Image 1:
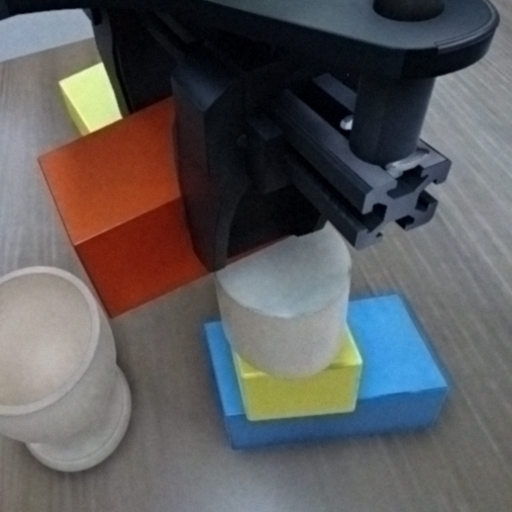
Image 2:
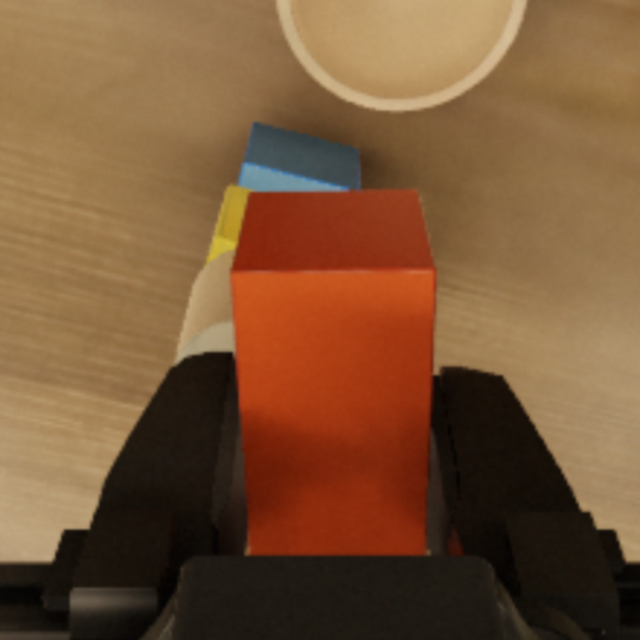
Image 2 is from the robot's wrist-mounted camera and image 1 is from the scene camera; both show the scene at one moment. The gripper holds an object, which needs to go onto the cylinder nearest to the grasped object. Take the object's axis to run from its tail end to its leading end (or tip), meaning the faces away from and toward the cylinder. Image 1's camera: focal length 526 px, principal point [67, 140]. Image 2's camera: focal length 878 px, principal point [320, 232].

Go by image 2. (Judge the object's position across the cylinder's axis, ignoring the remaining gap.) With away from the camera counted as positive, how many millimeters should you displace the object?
12.1 mm

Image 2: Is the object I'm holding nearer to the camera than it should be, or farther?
It's nearer than it should be.

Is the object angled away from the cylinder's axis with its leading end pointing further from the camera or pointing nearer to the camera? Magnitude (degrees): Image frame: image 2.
1 degree further

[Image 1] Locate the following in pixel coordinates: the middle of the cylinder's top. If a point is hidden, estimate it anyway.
[277, 256]

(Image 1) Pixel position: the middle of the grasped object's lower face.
[200, 220]

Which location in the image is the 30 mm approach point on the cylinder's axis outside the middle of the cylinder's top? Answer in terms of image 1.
[274, 167]

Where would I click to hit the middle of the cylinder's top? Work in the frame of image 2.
[248, 385]

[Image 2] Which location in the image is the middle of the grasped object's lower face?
[335, 343]

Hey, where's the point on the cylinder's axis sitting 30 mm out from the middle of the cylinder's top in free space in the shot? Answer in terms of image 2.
[232, 498]

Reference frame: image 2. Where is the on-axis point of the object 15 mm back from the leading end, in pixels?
[336, 391]

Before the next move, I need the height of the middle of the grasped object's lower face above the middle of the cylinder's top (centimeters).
0.16

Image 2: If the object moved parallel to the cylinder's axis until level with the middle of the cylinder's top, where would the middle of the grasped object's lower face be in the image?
[335, 338]

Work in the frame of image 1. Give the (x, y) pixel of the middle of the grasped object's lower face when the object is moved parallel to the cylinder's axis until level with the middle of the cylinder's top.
[200, 224]
